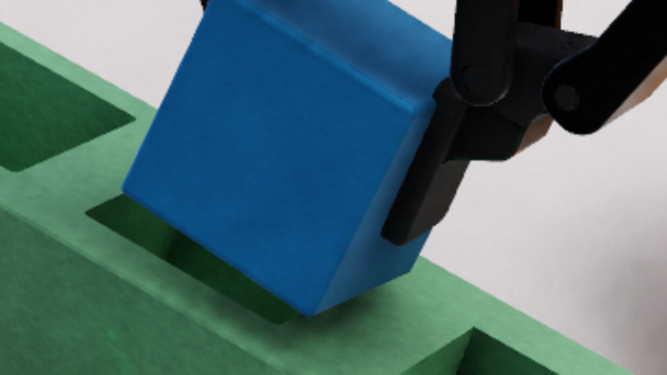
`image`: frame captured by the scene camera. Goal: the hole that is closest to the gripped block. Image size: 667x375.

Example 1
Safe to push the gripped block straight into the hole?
No. Tilt the gripped block's back end 6.3° left and 3.8° towards the camera, pivoting on its leading end. Shift the gripped block 5 mm left and 13 mm away from the camera. Then guide it straight in.

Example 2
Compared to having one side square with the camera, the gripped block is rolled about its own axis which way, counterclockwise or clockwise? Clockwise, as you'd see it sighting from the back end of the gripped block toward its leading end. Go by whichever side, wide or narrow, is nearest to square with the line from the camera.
clockwise
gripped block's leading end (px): (266, 234)
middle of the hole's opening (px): (239, 237)
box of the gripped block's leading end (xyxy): [116, 154, 410, 321]
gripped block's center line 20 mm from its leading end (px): (306, 152)
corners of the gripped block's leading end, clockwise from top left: (116, 191), (227, 154), (410, 274), (308, 321)
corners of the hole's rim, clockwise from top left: (81, 212), (203, 155), (392, 260), (278, 326)
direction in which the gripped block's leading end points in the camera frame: [-0.39, 0.86, 0.33]
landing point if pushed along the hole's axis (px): (252, 271)
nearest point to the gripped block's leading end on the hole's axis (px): (252, 200)
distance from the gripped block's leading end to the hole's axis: 14 mm
